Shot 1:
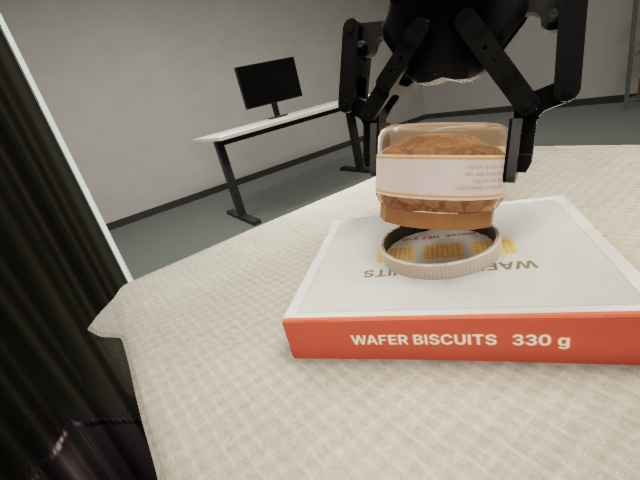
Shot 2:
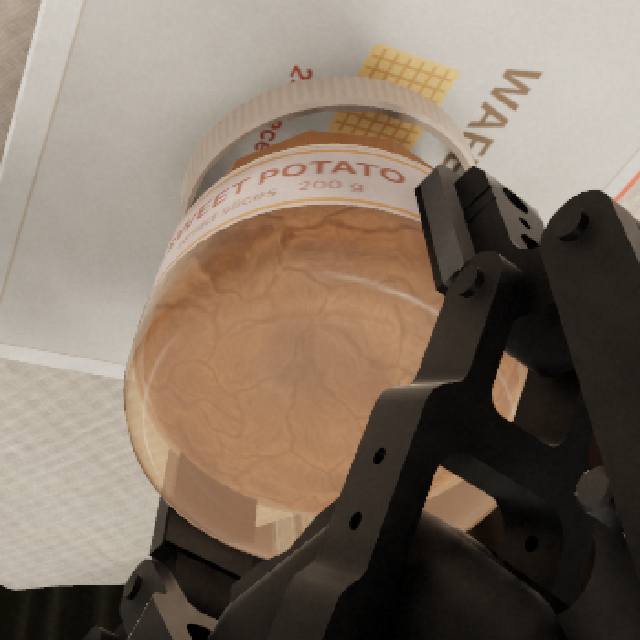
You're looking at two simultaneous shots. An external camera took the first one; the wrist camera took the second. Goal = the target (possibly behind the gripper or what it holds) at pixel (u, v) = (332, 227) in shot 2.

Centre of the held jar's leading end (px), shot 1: [434, 219]
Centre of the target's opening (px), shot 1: [437, 237]
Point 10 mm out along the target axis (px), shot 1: [435, 224]
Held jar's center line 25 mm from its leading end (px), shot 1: [437, 183]
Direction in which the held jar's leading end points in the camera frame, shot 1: [0.00, 0.97, 0.24]
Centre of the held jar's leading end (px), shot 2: [333, 265]
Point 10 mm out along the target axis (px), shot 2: [335, 253]
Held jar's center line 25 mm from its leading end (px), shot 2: [330, 322]
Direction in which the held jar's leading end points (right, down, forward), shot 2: [0.09, -0.50, 0.86]
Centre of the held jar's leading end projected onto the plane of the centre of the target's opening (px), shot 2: [328, 227]
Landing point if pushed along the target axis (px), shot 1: [436, 237]

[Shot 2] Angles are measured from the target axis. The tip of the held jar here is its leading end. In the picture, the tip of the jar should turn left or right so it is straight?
left

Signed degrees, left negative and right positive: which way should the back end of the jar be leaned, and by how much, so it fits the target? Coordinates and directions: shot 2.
+6°

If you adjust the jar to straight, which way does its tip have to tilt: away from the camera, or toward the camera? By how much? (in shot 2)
Toward the camera, 15 degrees

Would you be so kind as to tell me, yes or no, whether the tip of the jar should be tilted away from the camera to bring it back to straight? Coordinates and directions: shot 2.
No

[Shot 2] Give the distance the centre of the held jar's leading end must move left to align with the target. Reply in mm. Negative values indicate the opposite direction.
-1.0

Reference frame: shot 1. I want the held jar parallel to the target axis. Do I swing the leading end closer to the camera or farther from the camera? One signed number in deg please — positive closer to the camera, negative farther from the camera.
-12

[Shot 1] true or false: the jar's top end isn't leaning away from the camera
false
